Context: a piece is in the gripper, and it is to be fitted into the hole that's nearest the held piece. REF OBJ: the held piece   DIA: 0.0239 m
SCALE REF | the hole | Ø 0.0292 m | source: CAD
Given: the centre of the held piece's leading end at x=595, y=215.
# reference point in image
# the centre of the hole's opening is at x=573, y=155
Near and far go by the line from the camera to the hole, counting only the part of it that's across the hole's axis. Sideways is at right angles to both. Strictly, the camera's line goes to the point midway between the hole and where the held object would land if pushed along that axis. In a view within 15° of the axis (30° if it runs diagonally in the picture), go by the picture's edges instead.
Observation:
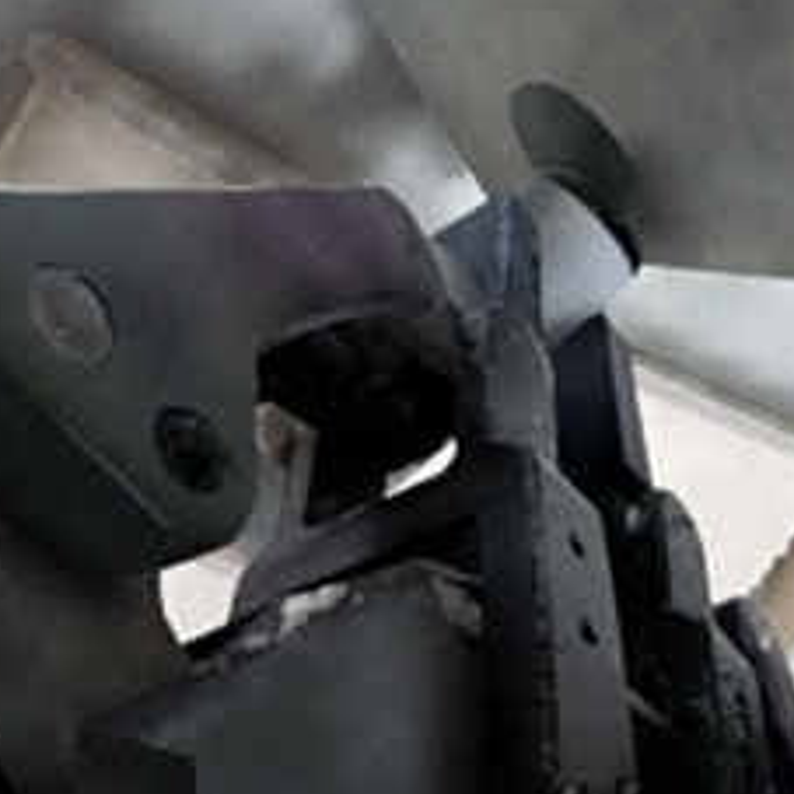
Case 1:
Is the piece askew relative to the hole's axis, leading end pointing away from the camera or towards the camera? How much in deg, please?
Towards, 9.9°
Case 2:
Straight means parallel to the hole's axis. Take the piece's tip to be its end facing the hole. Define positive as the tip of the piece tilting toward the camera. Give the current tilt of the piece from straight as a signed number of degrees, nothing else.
9.9
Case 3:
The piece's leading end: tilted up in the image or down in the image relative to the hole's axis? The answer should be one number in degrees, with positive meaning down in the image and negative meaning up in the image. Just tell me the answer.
-1.5
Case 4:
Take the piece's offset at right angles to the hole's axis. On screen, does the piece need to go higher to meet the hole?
Yes
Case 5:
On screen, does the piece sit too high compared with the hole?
No
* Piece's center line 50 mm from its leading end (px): x=361, y=420
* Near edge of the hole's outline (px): x=604, y=124
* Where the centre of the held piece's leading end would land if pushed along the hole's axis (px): x=609, y=203
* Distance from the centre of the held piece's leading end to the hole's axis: 10.1 mm
